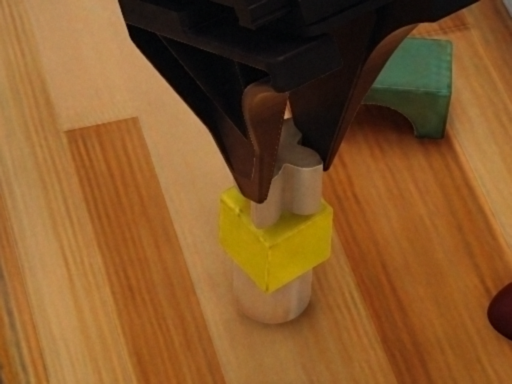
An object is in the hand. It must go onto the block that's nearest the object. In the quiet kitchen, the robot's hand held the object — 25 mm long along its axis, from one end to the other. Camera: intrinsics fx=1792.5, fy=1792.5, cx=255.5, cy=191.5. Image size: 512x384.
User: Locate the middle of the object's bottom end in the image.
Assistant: [276, 195]
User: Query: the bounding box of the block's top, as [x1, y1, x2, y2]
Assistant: [219, 156, 334, 245]
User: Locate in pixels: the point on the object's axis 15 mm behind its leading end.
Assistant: [277, 168]
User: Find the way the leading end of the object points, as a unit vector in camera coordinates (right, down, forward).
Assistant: [-0.01, 0.64, 0.77]
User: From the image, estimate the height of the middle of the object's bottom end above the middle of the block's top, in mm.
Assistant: 3
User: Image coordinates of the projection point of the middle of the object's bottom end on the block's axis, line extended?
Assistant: [276, 194]
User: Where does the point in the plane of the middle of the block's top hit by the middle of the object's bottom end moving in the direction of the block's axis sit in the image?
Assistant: [276, 201]
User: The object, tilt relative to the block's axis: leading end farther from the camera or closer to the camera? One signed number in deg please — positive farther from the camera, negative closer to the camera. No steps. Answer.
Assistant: 0
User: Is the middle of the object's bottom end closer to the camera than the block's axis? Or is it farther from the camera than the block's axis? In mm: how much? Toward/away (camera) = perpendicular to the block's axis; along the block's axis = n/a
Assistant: 1 mm closer
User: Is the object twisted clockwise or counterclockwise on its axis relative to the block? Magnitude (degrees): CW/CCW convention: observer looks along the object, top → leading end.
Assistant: 16° clockwise
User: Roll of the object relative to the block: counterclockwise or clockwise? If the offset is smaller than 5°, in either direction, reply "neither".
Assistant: Clockwise
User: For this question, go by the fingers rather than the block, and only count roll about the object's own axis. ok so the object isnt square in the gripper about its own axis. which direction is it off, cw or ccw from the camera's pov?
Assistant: cw
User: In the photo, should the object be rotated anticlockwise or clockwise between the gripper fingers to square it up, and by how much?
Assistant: It should be rotated 12° anticlockwise between the fingers.
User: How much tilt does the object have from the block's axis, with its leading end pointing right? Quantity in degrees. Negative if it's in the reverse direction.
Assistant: 0
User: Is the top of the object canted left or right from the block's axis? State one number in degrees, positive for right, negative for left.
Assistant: 0
